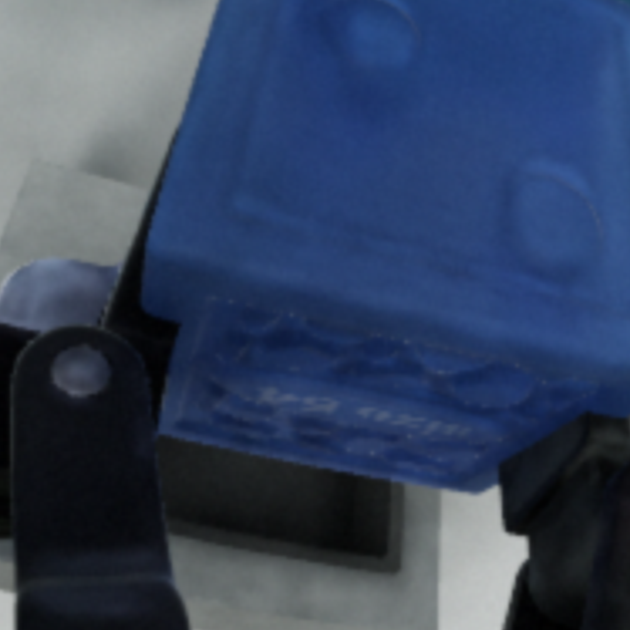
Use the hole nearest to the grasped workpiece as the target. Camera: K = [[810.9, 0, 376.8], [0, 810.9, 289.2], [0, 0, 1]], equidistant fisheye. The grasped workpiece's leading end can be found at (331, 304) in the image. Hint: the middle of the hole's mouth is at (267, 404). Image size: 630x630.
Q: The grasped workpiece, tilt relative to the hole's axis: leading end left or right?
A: right
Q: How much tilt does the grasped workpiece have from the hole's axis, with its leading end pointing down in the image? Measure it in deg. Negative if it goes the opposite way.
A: -6
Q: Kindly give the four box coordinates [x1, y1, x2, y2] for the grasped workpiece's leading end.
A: [127, 129, 489, 497]
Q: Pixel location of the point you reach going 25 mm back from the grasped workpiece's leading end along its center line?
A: (381, 224)
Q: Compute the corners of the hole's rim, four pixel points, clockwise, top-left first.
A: (160, 257), (397, 320), (388, 559), (107, 506)
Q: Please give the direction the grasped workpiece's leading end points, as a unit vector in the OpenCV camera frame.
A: [-0.31, 0.43, 0.85]
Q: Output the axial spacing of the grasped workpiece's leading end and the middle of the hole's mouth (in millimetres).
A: 40.4
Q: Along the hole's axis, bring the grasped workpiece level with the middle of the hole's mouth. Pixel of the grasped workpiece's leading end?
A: (262, 405)
